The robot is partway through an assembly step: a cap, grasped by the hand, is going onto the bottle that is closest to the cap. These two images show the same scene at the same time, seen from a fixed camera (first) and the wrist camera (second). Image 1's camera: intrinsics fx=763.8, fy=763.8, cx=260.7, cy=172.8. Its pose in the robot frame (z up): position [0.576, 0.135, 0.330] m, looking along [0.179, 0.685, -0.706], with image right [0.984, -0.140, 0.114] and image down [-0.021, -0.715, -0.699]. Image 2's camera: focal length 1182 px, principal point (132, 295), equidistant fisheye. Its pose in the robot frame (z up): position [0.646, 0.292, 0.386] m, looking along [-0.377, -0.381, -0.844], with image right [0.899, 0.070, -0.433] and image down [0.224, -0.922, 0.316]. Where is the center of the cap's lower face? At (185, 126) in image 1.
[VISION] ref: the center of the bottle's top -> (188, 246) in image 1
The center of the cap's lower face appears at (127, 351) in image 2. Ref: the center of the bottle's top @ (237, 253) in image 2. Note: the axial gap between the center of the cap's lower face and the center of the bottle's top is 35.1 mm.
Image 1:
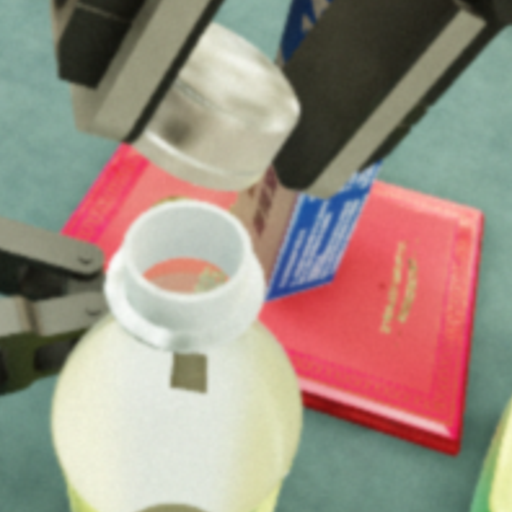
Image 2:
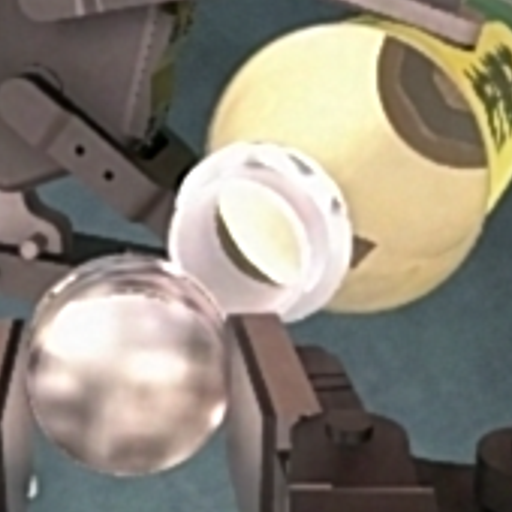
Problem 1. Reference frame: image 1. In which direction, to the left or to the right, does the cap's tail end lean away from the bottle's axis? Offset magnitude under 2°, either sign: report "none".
right
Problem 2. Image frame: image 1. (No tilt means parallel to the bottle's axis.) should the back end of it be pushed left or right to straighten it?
left
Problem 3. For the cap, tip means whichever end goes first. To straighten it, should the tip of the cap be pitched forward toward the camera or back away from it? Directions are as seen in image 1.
The tip should be pitched back away from the camera.
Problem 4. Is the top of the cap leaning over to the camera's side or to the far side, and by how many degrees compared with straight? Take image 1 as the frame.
To the far side, 9 degrees.
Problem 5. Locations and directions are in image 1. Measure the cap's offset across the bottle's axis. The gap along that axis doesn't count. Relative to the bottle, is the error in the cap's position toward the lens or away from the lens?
Toward the lens
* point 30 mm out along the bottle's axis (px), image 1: (196, 131)
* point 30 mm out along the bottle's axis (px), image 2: (160, 314)
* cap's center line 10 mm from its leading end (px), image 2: (128, 377)
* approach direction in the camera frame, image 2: [0.43, -0.32, 0.84]
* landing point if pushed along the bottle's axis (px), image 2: (221, 275)
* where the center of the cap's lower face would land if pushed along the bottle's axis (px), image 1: (177, 265)
